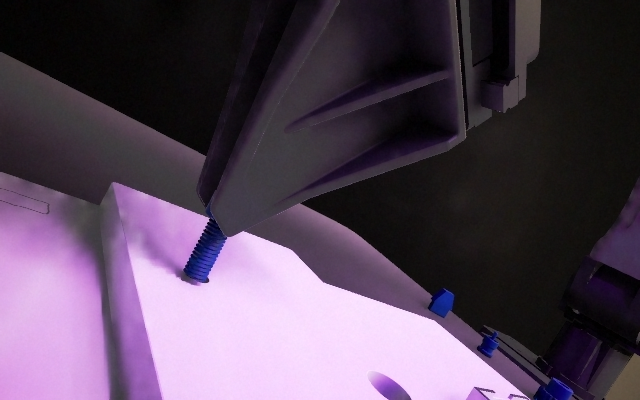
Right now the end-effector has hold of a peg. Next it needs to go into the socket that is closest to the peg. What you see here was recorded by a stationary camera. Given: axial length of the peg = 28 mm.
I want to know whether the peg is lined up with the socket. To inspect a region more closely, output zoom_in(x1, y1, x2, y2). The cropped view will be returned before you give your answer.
zoom_in(130, 200, 250, 320)
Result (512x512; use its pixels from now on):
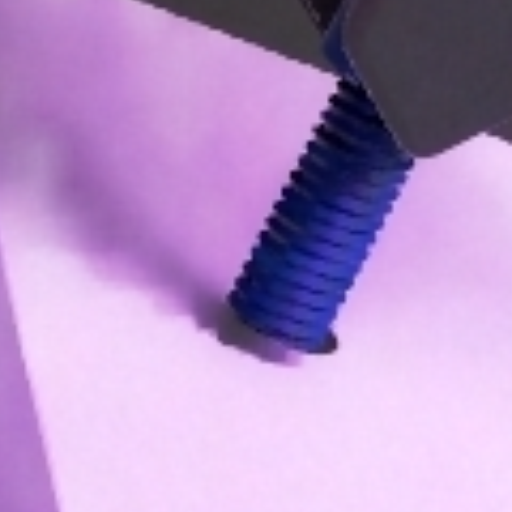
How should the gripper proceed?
Swing the peg's tail end 2.4 degrees toward the viewer, pivoting on its leading end. Move the peg 1 mm to the right and 6 mm away from the viewer. Then slide it straight in.
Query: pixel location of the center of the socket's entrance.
(285, 320)
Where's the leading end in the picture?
(274, 322)
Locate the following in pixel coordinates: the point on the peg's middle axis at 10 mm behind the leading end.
(334, 204)
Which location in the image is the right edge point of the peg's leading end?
(323, 344)
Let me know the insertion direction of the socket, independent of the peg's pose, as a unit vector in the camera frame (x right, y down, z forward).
[-0.49, 0.87, 0.07]
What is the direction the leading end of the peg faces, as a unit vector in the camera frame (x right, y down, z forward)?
[-0.46, 0.89, 0.04]
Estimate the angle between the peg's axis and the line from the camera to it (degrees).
71.2
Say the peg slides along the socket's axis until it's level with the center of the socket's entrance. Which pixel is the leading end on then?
(261, 344)
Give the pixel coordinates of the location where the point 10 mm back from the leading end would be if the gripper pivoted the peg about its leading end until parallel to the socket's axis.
(337, 207)
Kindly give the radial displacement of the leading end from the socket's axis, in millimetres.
6
